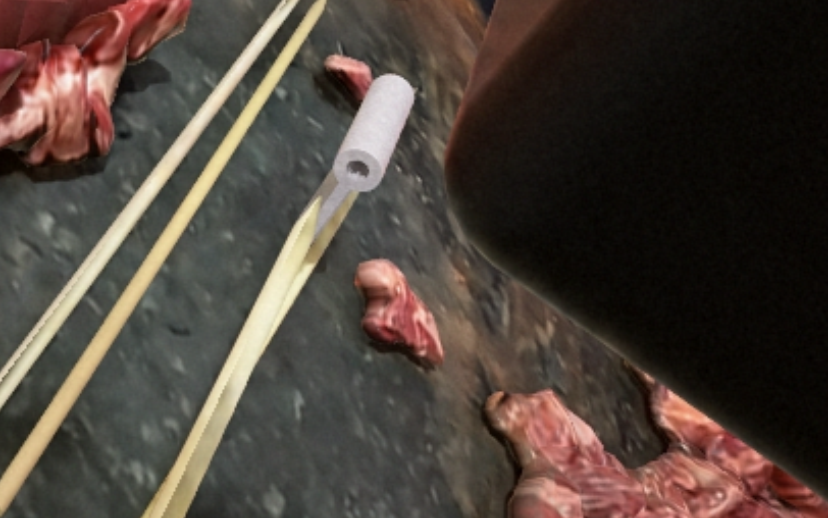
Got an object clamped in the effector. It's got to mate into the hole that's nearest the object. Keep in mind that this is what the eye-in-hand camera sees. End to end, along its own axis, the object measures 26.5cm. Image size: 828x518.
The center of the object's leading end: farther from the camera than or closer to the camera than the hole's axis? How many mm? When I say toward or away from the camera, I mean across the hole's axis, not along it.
closer, 2 mm

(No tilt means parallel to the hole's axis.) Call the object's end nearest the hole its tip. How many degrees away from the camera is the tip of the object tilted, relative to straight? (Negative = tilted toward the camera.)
4°

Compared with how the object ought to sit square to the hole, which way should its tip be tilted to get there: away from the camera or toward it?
Toward it

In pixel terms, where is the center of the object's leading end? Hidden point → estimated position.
(320, 197)

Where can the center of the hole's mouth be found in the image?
(357, 170)

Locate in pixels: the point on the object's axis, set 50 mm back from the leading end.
(258, 326)

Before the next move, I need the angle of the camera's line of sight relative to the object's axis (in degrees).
32 deg

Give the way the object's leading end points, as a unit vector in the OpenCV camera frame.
[0.30, -0.47, 0.83]

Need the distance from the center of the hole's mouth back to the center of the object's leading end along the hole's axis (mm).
18 mm

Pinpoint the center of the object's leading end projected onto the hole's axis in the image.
(338, 213)

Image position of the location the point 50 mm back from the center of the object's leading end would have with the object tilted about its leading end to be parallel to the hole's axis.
(251, 340)

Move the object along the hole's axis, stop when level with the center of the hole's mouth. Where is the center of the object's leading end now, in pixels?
(340, 155)
